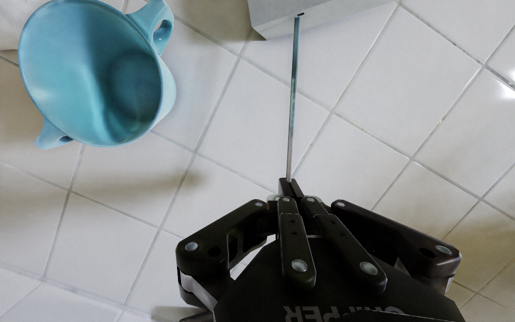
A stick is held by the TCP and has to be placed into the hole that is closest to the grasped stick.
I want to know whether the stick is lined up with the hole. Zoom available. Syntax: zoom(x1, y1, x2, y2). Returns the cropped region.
zoom(250, 0, 350, 100)
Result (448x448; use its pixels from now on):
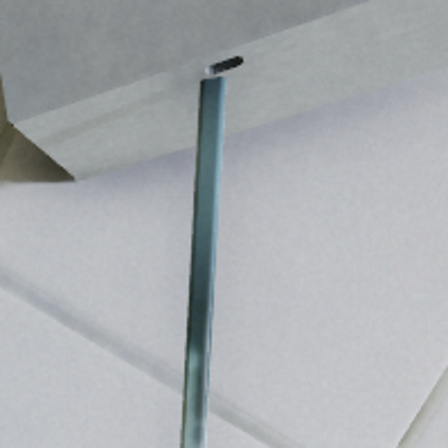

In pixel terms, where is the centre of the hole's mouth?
(224, 65)

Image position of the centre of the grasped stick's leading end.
(213, 82)

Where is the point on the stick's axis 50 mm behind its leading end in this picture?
(196, 390)

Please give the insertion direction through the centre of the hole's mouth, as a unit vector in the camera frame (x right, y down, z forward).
[-0.17, -0.95, -0.28]

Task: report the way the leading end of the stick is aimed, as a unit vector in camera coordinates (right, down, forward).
[0.03, -0.99, -0.12]

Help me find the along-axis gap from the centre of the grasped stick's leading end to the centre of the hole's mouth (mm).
1.3 mm

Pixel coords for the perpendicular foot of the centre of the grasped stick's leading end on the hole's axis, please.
(225, 74)

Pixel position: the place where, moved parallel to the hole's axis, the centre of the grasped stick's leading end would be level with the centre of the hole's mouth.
(212, 73)

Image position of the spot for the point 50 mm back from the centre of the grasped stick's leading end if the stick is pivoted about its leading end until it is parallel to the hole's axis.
(244, 394)

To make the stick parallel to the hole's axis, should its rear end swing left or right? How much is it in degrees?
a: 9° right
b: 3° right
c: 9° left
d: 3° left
a

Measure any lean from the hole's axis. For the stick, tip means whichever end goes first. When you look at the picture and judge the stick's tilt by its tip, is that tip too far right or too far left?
The tip is too far right.

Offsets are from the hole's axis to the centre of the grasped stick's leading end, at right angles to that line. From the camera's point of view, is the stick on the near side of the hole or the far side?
The far side.

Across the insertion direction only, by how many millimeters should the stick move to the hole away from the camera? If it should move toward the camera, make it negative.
-1.7 mm

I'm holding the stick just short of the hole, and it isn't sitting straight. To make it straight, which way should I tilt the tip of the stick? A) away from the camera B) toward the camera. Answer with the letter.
B

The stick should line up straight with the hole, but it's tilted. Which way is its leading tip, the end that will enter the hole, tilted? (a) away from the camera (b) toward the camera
a

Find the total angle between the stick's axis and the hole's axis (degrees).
15°
